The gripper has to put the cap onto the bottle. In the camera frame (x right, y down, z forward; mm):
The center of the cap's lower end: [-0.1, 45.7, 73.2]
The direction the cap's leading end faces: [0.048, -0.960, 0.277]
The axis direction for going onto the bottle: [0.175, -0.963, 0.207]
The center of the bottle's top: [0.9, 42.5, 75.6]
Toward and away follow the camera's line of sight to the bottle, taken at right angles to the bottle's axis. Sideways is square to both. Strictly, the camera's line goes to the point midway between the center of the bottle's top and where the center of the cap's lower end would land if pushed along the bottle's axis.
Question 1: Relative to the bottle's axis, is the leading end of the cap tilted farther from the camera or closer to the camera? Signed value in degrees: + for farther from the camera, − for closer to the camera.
3.5
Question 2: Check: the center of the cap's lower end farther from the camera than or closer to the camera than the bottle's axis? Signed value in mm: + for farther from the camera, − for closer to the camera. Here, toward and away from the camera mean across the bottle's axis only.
-2
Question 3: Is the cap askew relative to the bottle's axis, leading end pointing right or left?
left
